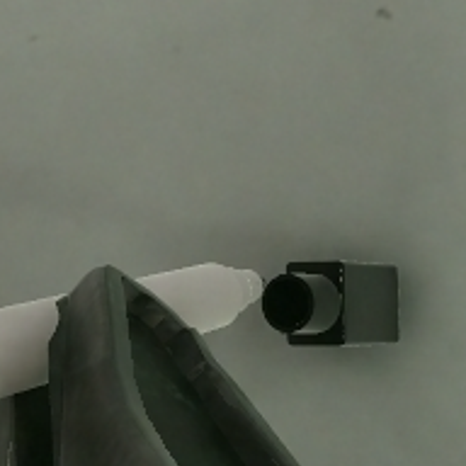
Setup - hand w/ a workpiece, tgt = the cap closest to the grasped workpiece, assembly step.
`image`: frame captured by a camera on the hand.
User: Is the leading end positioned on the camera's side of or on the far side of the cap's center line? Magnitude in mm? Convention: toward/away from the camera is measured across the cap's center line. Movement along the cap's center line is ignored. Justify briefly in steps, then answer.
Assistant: Leading end at (261, 282), cap at (287, 303)
Gap along the axis ≈ 8.8 mm
Pushed straight in, it lands at (286, 283)
Its miss has a component of 0.7 px away from the camera
Scale that way ≈ 5.76 px/mm
Offset = 0.7 / 5.76 = 0.1 mm
Answer: 0.1 mm to the far side

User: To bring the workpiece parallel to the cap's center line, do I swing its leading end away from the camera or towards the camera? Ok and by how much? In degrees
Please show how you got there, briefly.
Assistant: Leading end at (261, 282)
50 mm back along its center line: (108, 323)
If it were straight, that would be at (76, 276)
The difference has a component of 31.3 px towards the camera
At about 6.82 px/mm, that's 31.3 / 6.82 = 4.6 mm
Its rear end leans asin(4.6 / 50) = 5° that way, so its leading end points away from the camera
Answer: 5 deg towards

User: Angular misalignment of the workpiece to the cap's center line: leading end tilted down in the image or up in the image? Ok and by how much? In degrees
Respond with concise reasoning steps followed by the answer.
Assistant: Leading end at (261, 282)
50 mm back along its center line: (108, 323)
If it were straight, that would be at (76, 276)
The difference has a component of 46.4 px down in the image
At about 8.23 px/mm, that's 46.4 / 8.23 = 5.6 mm
Its rear end leans asin(5.6 / 50) = 6° that way, so its leading end points up in the image
Answer: 6 deg up

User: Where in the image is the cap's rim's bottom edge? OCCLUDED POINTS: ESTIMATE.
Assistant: (286, 327)

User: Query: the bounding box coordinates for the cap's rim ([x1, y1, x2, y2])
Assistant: [265, 279, 308, 327]

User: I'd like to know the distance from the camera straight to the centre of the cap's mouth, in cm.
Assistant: 23.9 cm

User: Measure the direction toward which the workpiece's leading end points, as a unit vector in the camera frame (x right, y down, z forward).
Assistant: [0.43, 0.01, 0.90]

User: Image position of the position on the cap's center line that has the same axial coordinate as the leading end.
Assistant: (261, 303)
